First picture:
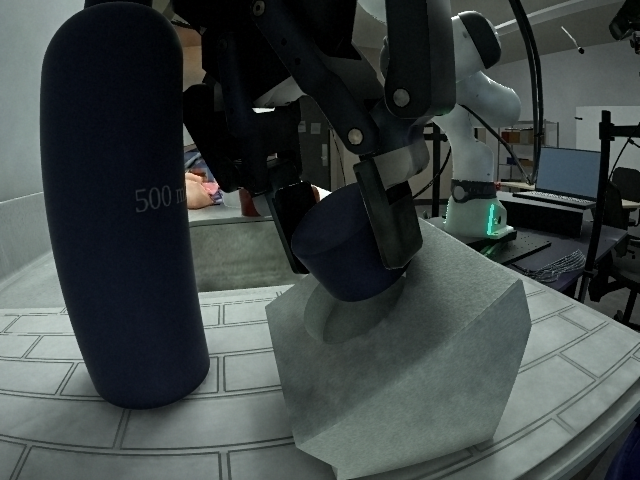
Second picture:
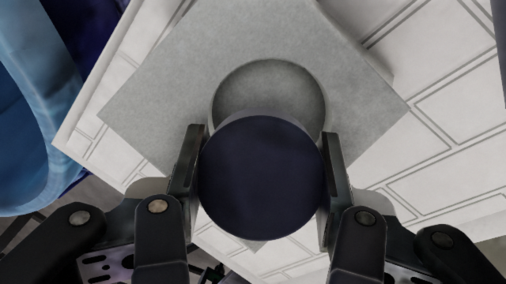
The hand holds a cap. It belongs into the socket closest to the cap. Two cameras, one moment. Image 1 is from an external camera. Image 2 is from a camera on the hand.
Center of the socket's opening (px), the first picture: (351, 293)
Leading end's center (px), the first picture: (369, 262)
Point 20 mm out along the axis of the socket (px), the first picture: (324, 259)
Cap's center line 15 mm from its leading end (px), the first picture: (351, 237)
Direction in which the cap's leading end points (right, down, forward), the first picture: [0.56, 0.68, 0.47]
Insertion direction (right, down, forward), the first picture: [0.55, 0.72, 0.43]
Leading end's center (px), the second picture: (260, 161)
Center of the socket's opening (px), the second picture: (270, 121)
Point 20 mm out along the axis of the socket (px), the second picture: (272, 132)
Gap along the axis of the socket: 2 mm
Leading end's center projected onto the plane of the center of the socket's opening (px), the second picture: (260, 159)
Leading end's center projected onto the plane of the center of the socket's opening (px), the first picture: (370, 264)
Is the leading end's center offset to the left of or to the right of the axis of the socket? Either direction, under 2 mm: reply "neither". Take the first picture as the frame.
Right
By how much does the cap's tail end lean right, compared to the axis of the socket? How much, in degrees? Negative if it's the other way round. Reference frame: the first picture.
-1.4
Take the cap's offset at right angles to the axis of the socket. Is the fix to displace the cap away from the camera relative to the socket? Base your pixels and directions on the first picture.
No
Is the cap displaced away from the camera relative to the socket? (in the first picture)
Yes
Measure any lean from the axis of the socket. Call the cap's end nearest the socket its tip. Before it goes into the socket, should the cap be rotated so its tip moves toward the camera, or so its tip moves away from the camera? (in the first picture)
It should be rotated so its tip moves toward the camera.
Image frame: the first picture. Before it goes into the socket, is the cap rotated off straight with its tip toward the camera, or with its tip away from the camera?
It's rotated with its tip away from the camera.
